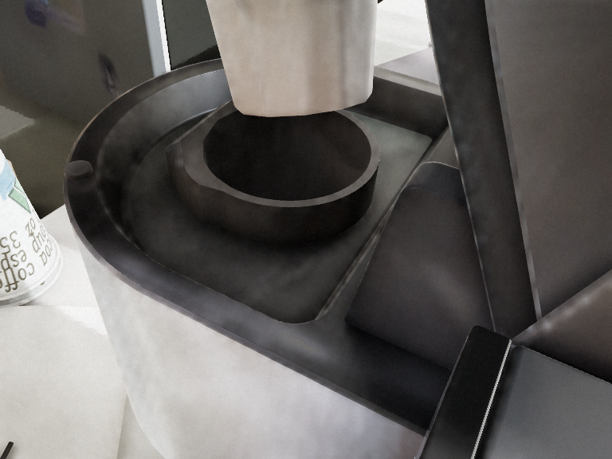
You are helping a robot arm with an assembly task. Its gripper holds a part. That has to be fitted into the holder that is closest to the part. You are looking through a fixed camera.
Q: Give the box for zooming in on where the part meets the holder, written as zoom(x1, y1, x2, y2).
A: zoom(160, 0, 530, 370)
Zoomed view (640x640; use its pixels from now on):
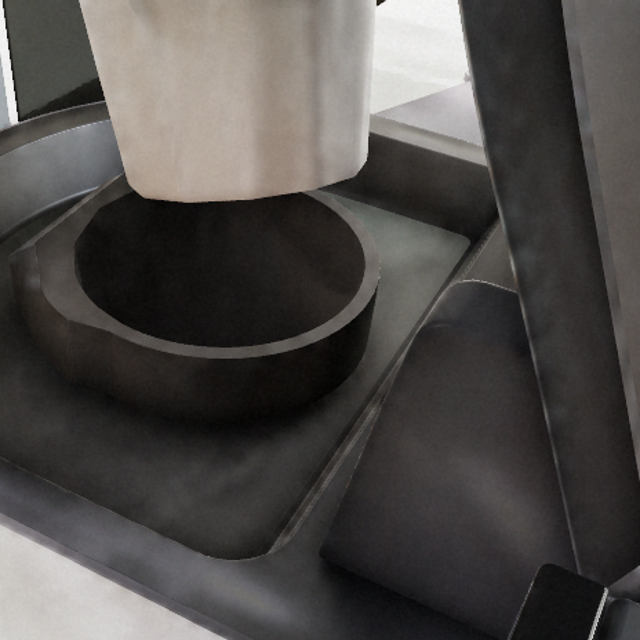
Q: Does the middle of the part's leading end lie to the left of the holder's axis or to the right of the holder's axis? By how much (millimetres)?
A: right, 3.9 mm
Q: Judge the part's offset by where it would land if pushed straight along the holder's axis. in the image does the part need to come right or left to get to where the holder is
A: left
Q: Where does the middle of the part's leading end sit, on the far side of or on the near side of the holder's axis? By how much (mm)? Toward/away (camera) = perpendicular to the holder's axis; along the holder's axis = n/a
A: far side, 8.0 mm
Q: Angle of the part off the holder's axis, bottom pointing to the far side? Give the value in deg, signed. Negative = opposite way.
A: -20
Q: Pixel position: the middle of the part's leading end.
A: (248, 177)
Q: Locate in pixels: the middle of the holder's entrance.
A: (220, 253)
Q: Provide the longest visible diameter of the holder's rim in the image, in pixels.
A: 288 px
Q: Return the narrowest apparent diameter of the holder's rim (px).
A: 165 px
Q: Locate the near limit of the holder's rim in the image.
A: (214, 346)
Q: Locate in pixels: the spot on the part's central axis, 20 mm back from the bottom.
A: (235, 43)
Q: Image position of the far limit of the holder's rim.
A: (224, 179)
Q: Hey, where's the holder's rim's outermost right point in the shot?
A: (364, 260)
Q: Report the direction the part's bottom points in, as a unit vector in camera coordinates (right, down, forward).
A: [0.09, 0.91, 0.39]
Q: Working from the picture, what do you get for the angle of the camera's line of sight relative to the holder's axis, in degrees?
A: 56°
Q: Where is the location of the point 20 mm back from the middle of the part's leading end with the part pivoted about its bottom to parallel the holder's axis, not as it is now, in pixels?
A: (254, 54)
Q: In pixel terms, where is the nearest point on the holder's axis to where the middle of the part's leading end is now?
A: (221, 203)
